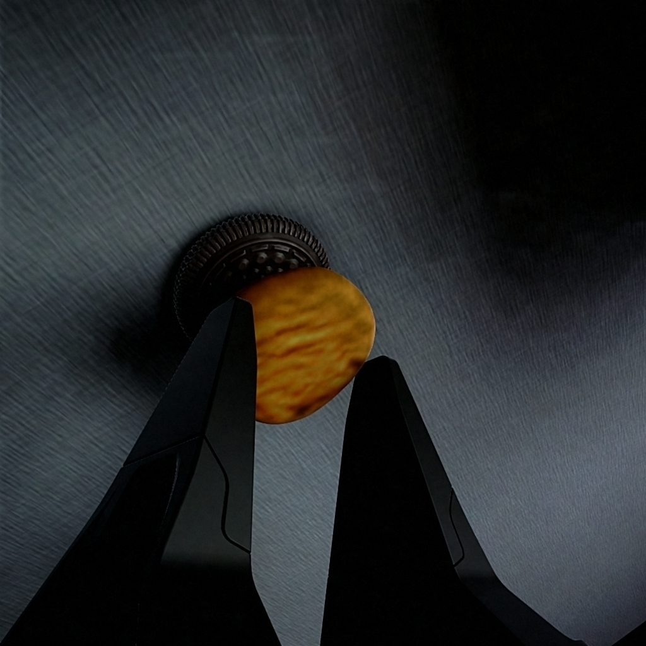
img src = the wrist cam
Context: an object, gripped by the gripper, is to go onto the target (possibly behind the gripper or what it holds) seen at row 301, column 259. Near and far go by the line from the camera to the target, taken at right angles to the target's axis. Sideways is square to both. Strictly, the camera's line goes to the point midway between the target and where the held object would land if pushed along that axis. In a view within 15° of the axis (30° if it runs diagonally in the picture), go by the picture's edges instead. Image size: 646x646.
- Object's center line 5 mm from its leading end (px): [295, 354]
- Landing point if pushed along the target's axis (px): [264, 307]
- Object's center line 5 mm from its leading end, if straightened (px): [294, 354]
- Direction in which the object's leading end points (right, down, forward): [-0.42, -0.52, 0.75]
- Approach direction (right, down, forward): [-0.40, -0.53, 0.74]
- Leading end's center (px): [287, 342]

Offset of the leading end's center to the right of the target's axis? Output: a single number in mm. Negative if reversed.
0

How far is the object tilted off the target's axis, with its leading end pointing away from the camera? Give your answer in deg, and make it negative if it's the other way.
0.5

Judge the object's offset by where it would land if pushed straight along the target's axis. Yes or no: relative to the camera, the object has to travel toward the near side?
Yes

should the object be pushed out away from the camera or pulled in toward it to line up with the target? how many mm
pulled in toward the camera, 3 mm
